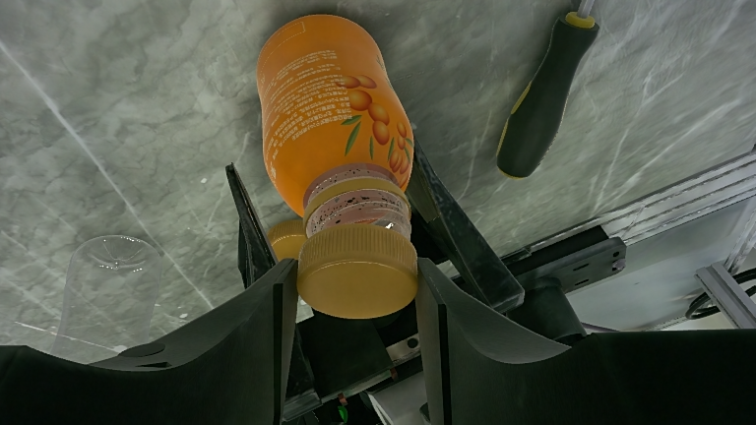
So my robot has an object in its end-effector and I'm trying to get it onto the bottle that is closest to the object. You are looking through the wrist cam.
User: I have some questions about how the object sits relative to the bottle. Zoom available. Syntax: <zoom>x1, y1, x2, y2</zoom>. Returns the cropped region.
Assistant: <zoom>210, 140, 430, 360</zoom>
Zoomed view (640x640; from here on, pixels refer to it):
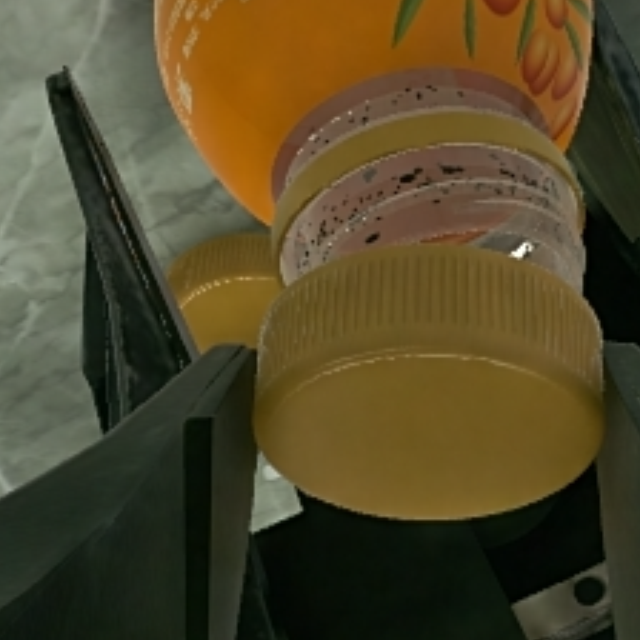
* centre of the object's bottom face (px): (431, 348)
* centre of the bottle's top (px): (449, 313)
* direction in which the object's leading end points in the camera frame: [-0.02, -0.76, 0.65]
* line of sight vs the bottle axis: 56.2 degrees
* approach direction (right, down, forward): [-0.22, -0.76, 0.61]
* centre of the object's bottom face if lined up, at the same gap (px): (458, 350)
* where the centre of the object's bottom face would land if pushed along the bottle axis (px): (422, 311)
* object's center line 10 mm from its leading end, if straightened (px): (448, 421)
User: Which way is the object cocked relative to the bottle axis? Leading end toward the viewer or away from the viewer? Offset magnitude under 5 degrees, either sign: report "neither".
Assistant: neither
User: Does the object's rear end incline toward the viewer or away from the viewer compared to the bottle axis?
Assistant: toward
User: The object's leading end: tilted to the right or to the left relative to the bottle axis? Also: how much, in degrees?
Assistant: right, 11.8 degrees
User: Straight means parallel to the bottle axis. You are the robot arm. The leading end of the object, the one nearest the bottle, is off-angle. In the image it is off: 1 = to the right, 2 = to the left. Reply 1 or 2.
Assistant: 1
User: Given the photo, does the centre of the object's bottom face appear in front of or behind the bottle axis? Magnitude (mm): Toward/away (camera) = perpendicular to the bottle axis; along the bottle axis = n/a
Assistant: in front, 2 mm
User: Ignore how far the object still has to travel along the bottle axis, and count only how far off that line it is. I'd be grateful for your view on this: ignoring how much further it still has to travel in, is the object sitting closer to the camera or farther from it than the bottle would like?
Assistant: closer
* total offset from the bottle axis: 4 mm
